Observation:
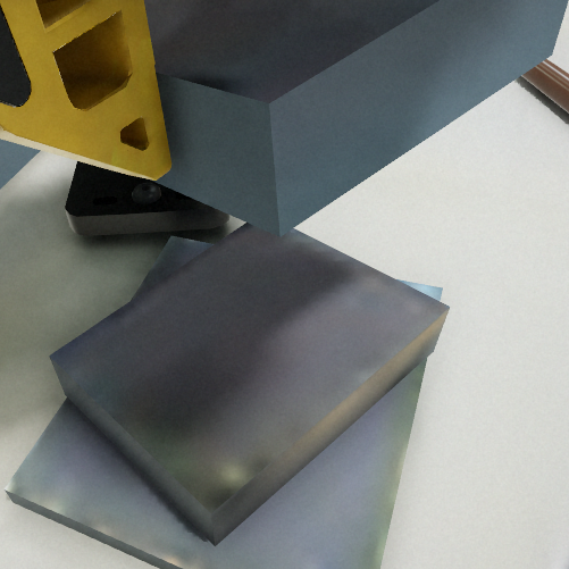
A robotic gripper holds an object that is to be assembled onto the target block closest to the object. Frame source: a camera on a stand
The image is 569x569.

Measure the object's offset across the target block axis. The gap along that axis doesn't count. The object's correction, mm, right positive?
-5.4 mm
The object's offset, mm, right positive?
5.4 mm
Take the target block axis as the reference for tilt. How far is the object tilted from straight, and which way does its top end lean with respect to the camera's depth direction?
3 degrees, top end toward the camera
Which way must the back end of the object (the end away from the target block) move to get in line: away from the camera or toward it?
Away from the camera
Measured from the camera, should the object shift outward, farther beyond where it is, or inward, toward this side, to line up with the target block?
Inward
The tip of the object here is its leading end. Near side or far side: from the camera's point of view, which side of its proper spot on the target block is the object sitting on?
Far side
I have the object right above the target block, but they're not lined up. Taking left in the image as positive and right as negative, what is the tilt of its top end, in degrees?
6°
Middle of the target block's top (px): (244, 331)
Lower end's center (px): (271, 98)
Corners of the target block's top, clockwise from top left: (47, 355), (264, 209), (450, 307), (214, 524)
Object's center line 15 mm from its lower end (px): (265, 25)
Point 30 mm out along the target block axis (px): (244, 251)
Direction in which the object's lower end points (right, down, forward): [0.23, 0.62, 0.75]
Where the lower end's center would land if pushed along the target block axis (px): (264, 312)
